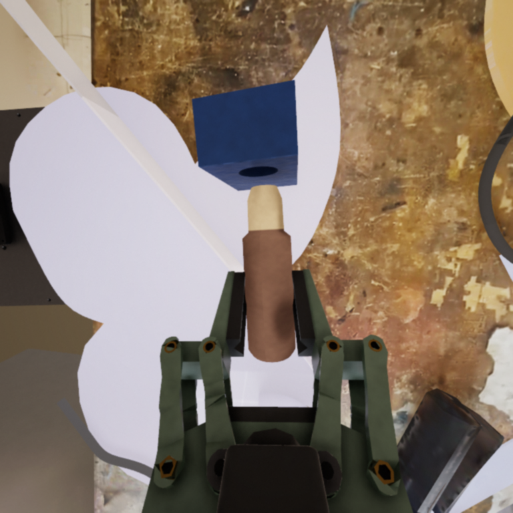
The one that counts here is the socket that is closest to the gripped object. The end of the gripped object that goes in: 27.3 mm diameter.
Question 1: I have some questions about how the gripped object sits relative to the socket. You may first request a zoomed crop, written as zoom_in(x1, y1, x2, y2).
zoom_in(180, 130, 420, 370)
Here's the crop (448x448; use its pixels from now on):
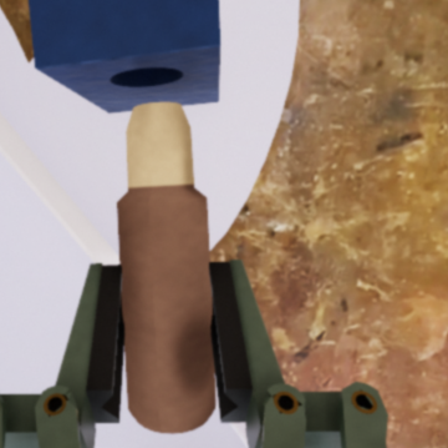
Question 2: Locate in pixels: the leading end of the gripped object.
(157, 104)
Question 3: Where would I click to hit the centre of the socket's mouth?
(146, 78)
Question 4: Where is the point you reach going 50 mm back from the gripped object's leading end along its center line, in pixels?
(163, 239)
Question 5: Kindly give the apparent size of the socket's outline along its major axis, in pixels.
74 px
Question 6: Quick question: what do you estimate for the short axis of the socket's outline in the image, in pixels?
19 px
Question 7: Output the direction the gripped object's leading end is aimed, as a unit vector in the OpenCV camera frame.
[-0.06, -0.99, -0.10]
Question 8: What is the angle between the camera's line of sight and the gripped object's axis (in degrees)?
79 degrees
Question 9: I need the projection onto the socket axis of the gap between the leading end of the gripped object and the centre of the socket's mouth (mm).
11.7 mm
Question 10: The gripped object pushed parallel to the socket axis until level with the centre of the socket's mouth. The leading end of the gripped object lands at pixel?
(154, 71)
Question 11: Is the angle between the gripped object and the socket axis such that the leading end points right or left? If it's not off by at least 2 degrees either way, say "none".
none
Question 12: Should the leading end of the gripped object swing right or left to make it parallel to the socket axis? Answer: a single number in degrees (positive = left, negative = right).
1
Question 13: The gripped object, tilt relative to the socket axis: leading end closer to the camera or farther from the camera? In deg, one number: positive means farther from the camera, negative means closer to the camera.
1
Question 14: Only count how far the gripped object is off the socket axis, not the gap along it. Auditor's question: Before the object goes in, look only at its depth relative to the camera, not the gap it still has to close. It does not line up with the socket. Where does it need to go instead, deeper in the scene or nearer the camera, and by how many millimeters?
Deeper in the scene, 8.6 mm
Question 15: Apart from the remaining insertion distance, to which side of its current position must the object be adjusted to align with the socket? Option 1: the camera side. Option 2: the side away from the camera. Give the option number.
2
